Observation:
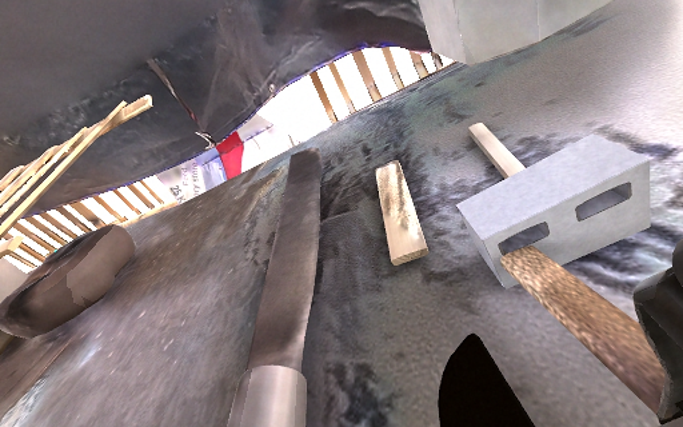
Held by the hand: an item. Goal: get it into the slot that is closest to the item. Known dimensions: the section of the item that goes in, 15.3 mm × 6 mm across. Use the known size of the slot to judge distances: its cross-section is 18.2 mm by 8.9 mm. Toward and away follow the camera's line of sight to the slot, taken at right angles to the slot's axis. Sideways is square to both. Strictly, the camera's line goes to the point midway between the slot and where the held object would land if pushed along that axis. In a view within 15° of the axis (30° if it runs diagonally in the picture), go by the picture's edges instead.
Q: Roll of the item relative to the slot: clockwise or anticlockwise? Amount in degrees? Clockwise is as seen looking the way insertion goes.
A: Clockwise, 14 degrees

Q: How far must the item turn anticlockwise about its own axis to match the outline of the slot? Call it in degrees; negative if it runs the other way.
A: 14

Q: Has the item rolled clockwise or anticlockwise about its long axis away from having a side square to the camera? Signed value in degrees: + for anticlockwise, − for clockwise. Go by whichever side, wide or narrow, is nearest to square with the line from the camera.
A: -31

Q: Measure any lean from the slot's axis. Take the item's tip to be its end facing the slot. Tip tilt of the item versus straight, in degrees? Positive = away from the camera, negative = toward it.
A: +2°

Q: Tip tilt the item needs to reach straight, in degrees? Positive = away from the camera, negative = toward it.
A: -2°

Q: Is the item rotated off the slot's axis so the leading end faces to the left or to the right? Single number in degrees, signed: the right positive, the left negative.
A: -8

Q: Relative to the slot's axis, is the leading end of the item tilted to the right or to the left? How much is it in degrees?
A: Left, 8 degrees

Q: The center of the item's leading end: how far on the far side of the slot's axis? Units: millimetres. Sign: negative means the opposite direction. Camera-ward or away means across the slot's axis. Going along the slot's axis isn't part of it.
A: 4.5

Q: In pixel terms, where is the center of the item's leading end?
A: [516, 255]

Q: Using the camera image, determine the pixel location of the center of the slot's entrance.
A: [523, 238]

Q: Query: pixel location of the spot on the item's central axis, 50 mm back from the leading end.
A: [637, 356]

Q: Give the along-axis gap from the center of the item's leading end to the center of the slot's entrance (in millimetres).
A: 1.6 mm

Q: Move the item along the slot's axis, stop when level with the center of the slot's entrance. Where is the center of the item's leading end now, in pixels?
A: [514, 252]
